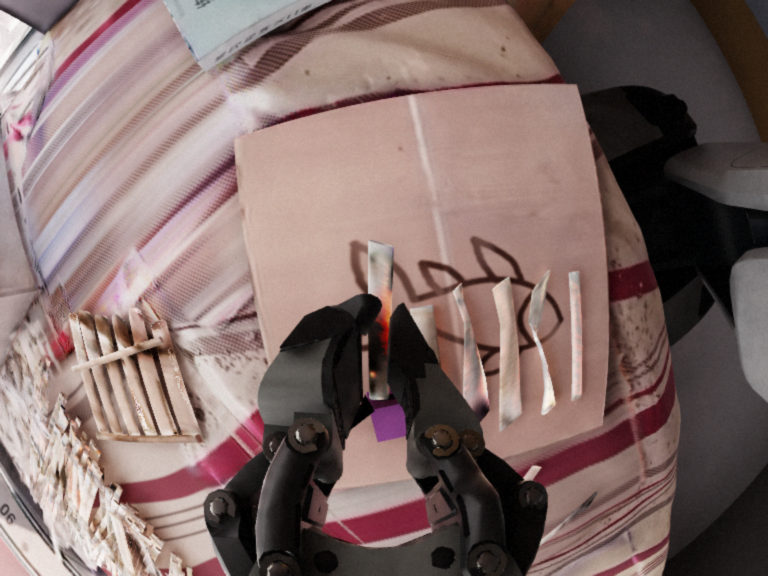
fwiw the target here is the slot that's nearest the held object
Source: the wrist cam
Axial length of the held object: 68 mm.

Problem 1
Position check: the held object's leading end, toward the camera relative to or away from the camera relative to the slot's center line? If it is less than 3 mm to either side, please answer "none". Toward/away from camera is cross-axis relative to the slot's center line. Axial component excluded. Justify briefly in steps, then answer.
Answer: Leading end at (379, 398), slot at (388, 397)
Gap along the axis ≈ 1.8 mm
Pushed straight in, it lands at (379, 401)
Its miss has a component of 2.5 px toward the camera
Scale that way ≈ 1.65 px/mm
Offset = 2.5 / 1.65 = 1.5 mm
=> none
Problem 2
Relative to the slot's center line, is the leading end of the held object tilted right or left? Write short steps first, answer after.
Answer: Leading end at (379, 398)
50 mm back along its center line: (381, 290)
If it were straight, that would be at (358, 297)
The difference has a component of 24.7 px right
At about 2.87 px/mm, that's 24.7 / 2.87 = 8.6 mm
Its tail end leans asin(8.6 / 50) = 10° that way, so its leading end points left
=> left
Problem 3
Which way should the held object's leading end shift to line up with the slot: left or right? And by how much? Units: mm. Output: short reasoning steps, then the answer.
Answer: Leading end at (379, 398), slot at (388, 397)
Gap along the axis ≈ 1.8 mm
Pushed straight in, it lands at (379, 401)
Its miss has a component of 9.6 px left
Scale that way ≈ 2.33 px/mm
Offset = 9.6 / 2.33 = 4.1 mm
=> right, 4.1 mm
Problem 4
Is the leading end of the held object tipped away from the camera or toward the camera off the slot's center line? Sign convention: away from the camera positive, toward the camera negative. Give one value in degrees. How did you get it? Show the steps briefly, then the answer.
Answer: If it were straight, the held object would be seen about 44° from end-on
It's seen about 49° from end-on
Its tail end leans 49 - 44 = 5° away from the camera, so its leading end points toward the camera
=> -5
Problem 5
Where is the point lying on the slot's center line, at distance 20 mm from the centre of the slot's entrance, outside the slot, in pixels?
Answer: (382, 362)
